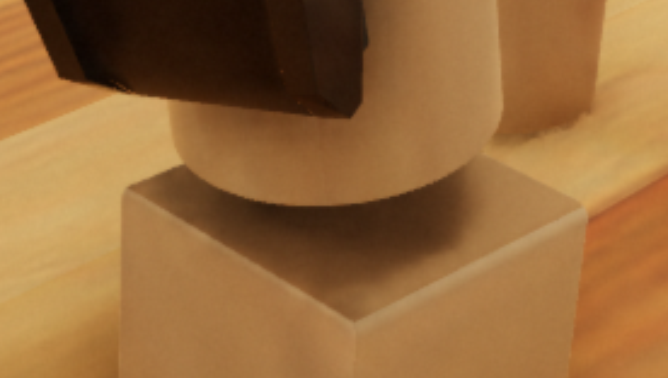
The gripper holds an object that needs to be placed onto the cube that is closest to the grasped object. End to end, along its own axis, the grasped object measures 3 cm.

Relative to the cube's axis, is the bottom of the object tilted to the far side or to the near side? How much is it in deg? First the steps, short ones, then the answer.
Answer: Bottom at (336, 115)
10 mm back along its center line: (325, 15)
If it were straight, that would be at (342, 11)
The difference has a component of 3.3 px to the near side
At about 4.86 px/mm, that's 3.3 / 4.86 = 0.7 mm
Its upper end leans asin(0.7 / 10) = 4° that way, so its bottom points to the far side
Final answer: far side, 4 deg

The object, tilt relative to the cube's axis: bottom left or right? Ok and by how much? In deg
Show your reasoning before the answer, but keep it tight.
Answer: Bottom at (336, 115)
10 mm back along its center line: (325, 15)
If it were straight, that would be at (342, 11)
The difference has a component of 16.6 px left
At about 11.76 px/mm, that's 16.6 / 11.76 = 1.4 mm
Its upper end leans asin(1.4 / 10) = 8° that way, so its bottom points right
Final answer: right, 8 deg

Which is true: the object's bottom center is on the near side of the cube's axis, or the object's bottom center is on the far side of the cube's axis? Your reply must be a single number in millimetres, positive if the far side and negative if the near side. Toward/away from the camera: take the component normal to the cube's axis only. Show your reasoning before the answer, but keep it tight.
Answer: Bottom at (336, 115), cube at (354, 192)
Gap along the axis ≈ 6.5 mm
Pushed straight on, it lands at (332, 181)
Its miss has a component of 10.1 px to the far side
Scale that way ≈ 5.54 px/mm
Offset = 10.1 / 5.54 = 1.8 mm
Final answer: +1.8
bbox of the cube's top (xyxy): [115, 86, 594, 325]
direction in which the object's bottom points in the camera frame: [0.12, 0.87, 0.49]
